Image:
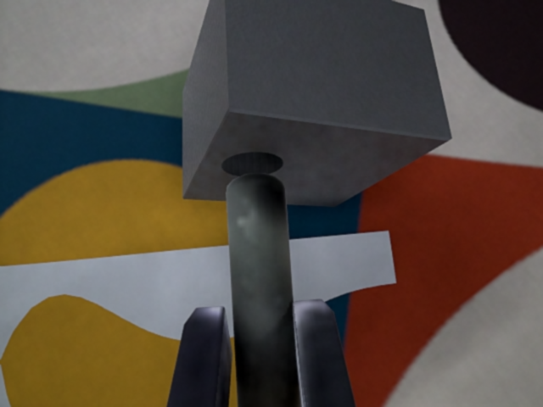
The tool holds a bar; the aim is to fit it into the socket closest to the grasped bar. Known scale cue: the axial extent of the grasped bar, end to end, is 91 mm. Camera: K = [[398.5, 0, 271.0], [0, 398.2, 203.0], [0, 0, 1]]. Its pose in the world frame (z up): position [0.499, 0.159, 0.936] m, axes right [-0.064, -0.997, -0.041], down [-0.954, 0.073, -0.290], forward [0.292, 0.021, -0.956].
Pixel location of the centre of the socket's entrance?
(252, 165)

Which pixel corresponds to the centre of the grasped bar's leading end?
(254, 173)

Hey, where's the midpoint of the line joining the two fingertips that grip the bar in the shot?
(264, 329)

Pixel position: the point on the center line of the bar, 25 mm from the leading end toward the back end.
(260, 270)

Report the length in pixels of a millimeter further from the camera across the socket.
1.4

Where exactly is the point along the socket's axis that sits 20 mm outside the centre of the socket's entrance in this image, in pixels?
(256, 238)

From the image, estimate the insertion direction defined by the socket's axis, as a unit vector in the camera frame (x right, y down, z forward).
[-0.06, -0.95, 0.29]

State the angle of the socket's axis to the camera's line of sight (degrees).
67°

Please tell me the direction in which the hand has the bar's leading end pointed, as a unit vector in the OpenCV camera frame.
[-0.07, -0.99, 0.11]

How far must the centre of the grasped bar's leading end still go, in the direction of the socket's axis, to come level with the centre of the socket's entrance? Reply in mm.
3.1 mm

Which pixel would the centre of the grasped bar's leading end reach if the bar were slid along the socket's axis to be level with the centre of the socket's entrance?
(253, 162)

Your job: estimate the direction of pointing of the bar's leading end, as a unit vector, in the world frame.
[0.98, 0.00, 0.18]

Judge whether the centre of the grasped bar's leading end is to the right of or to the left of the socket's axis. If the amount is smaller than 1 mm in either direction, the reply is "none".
none

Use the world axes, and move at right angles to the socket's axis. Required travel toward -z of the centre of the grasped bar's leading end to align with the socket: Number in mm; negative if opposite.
1.8

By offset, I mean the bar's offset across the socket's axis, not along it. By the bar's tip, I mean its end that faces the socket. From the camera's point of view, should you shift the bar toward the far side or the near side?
The far side

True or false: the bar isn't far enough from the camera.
True

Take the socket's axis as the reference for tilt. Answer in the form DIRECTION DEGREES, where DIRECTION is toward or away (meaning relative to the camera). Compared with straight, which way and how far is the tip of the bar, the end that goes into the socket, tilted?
toward 11

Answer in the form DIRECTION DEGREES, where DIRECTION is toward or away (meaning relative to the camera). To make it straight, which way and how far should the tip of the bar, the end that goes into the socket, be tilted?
away 11

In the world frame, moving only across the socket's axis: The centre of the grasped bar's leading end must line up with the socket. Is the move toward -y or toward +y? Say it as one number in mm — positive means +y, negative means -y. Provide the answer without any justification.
0.5
